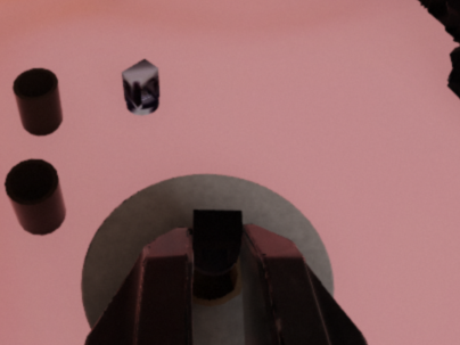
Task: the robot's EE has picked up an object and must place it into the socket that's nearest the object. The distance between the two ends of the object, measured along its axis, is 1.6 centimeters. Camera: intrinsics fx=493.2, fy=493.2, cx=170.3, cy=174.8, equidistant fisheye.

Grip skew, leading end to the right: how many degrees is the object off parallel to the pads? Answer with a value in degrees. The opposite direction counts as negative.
0

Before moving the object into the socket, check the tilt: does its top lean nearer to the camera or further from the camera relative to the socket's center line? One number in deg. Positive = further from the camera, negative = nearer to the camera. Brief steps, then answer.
If it were straight, the object would be seen about 29° from end-on
It's seen about 21° from end-on
Its top leans 29 - 21 = 8° nearer to the camera, so its leading end points further from the camera
So: -8

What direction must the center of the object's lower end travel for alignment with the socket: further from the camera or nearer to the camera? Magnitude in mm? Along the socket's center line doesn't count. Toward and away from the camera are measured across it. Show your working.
Leading end at [212, 253], socket at [209, 273]
Gap along the axis ≈ 6.3 mm
Pushed straight in, it lands at [211, 265]
Its miss has a component of 8.2 px further from the camera
Scale that way ≈ 3.68 px/mm
Offset = 8.2 / 3.68 = 2.2 mm
So: nearer, 2.2 mm

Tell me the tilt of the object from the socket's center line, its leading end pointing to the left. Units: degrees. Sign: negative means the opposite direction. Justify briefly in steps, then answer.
Leading end at [212, 253]
10 mm back along its center line: [215, 236]
If it were straight, that would be at [215, 230]
The difference has a component of 1.2 px to the right
At about 4.68 px/mm, that's 1.2 / 4.68 = 0.3 mm
Its top leans asin(0.3 / 10) = 2° that way, so its leading end points to the left
So: 2
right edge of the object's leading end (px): [237, 255]
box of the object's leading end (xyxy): [188, 230, 237, 276]
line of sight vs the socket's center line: 27 degrees
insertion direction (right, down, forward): [0.02, 0.62, 0.79]
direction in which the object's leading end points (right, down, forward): [0.02, 0.49, 0.87]
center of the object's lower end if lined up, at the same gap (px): [210, 261]
